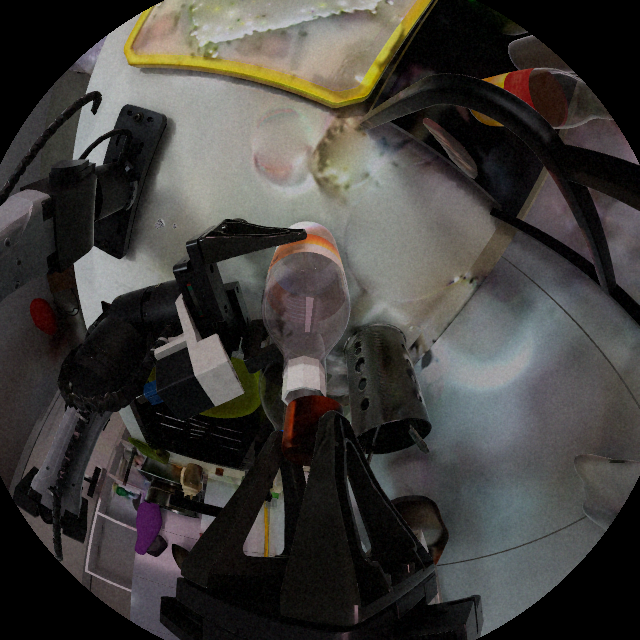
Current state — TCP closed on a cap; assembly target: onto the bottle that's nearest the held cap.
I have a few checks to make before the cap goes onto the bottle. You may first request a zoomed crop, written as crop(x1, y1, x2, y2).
crop(240, 370, 370, 500)
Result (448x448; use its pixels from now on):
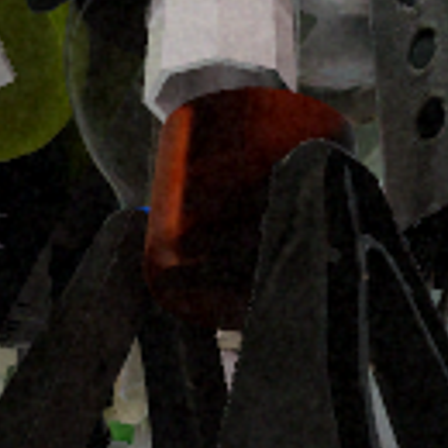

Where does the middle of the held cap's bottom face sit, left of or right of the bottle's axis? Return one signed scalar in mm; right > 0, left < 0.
5.3

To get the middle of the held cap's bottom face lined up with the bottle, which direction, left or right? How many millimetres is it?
Left, 5.3 mm

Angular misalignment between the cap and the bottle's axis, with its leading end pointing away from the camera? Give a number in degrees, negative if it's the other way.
4

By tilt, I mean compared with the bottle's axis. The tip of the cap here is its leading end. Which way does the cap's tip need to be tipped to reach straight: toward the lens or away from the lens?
Toward the lens, by 4°.

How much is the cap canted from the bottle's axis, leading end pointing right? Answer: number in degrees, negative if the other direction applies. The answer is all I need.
3

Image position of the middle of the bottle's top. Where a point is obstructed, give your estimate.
(220, 101)

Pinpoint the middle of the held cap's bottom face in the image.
(257, 147)

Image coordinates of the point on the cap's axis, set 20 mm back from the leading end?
(254, 274)

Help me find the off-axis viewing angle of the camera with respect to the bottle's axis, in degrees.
56 degrees

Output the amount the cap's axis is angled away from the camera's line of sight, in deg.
56 degrees

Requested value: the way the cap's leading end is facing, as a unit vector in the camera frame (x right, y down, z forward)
[0.01, -0.56, 0.83]

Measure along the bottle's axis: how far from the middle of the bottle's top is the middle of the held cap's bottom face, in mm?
8.4 mm

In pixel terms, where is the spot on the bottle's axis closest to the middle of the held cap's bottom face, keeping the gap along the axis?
(220, 150)

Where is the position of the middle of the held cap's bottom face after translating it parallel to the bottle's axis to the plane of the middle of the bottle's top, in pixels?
(256, 98)
